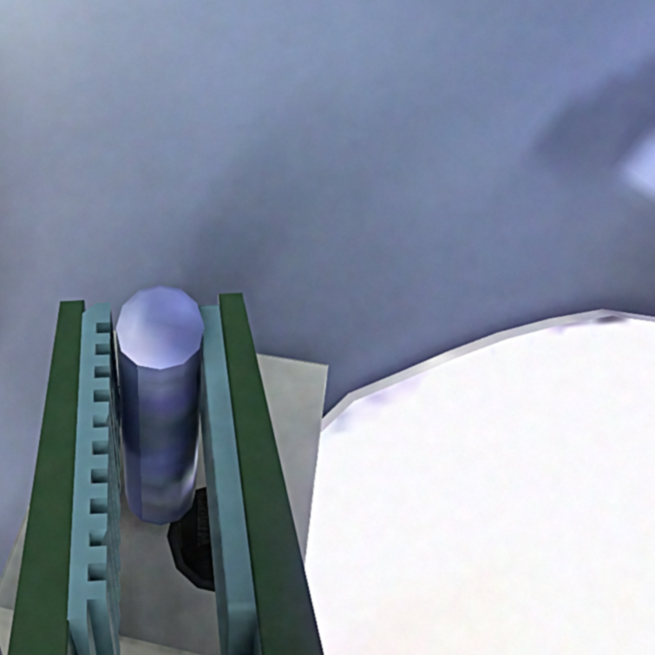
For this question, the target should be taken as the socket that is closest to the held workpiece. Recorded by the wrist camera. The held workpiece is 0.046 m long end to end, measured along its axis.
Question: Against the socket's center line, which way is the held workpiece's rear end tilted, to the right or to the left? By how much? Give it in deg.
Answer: 1 degree right
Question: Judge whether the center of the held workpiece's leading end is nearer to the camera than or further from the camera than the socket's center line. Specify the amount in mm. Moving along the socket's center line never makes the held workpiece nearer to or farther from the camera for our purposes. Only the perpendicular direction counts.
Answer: 0.5 mm nearer
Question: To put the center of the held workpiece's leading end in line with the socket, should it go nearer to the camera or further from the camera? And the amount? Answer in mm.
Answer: 0.5 mm further
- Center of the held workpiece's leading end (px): (160, 493)
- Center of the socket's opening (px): (222, 535)
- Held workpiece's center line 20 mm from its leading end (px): (159, 427)
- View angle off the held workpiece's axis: 30 degrees
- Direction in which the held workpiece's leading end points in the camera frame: [0.01, 0.75, 0.67]
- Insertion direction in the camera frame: [0.03, 0.78, 0.63]
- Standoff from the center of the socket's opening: 14.4 mm
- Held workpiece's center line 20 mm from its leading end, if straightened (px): (157, 422)
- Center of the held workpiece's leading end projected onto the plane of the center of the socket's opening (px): (162, 537)
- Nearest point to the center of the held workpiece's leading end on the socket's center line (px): (223, 491)
